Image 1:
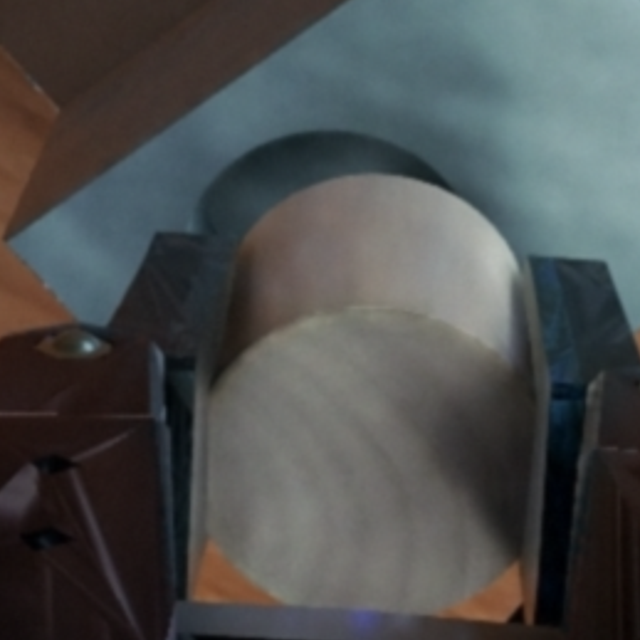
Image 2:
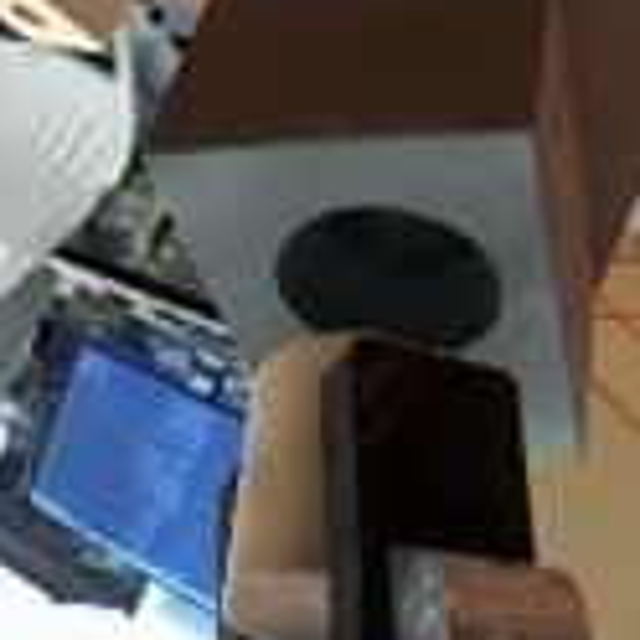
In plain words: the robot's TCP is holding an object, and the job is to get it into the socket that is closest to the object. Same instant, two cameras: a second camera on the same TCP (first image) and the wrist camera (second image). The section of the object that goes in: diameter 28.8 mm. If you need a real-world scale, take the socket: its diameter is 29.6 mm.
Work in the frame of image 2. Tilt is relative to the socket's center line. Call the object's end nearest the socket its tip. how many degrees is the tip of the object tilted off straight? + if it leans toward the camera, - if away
+2°
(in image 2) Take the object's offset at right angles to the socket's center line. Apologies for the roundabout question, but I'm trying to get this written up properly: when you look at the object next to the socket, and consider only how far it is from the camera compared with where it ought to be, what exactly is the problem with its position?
It's too far from the camera
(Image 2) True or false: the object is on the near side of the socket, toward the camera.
False
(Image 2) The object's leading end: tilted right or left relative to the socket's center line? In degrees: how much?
5° left
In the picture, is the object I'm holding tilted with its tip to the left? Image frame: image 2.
Yes
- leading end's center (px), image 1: [374, 315]
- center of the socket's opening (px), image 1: [330, 263]
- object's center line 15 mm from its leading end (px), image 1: [370, 388]
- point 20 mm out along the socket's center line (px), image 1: [319, 366]
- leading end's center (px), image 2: [368, 397]
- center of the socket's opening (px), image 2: [387, 288]
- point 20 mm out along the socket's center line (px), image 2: [361, 418]
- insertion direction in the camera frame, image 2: [0.13, -0.83, 0.54]
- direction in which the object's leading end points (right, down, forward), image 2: [0.05, -0.86, 0.50]
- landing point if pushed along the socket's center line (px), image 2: [385, 313]
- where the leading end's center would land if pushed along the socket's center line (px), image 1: [377, 248]
